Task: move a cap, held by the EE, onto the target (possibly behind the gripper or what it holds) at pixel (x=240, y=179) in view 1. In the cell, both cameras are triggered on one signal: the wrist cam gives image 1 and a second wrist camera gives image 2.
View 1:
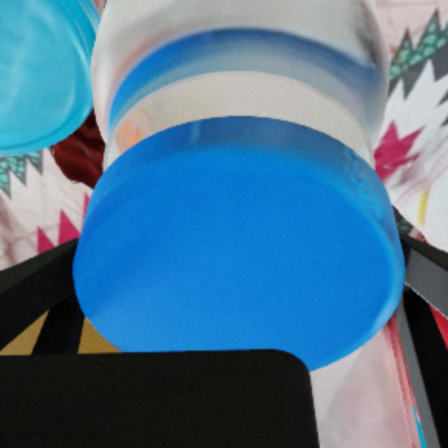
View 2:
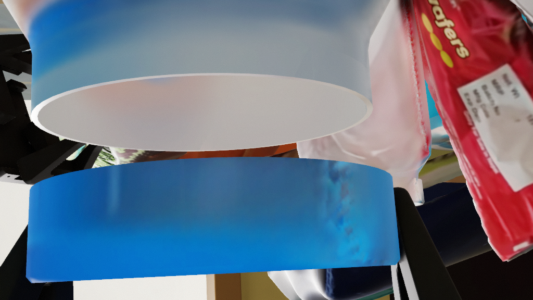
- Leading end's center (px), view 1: (241, 236)
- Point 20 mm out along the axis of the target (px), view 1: (239, 238)
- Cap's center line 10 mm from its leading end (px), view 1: (241, 267)
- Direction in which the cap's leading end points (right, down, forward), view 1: [-0.03, -0.62, 0.79]
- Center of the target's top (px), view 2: (207, 123)
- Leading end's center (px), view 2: (216, 192)
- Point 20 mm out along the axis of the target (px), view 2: (210, 214)
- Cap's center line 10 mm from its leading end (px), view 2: (217, 236)
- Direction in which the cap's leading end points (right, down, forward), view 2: [-0.05, -0.98, 0.21]
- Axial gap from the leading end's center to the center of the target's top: 14.8 mm
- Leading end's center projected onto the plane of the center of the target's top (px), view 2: (214, 128)
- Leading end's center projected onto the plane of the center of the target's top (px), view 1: (241, 194)
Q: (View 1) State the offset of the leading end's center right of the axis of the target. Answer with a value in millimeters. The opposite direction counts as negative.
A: 0.6
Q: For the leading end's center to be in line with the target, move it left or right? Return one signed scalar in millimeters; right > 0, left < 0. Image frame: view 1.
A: -0.6
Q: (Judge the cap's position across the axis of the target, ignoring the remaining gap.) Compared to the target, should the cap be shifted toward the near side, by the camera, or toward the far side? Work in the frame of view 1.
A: Toward the near side, 5.6 mm.
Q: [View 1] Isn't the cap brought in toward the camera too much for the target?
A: No
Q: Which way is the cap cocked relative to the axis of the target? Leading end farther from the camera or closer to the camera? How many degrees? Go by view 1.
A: 2° farther
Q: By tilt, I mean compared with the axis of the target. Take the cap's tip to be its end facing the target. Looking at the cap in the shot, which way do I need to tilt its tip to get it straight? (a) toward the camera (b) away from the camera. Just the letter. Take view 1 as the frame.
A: a
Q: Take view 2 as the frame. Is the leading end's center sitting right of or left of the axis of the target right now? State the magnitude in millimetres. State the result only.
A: 1.5 mm right
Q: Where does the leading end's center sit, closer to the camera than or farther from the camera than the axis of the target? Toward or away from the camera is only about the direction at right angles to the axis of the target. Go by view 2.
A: Farther
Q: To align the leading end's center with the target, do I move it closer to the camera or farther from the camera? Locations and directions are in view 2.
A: Closer
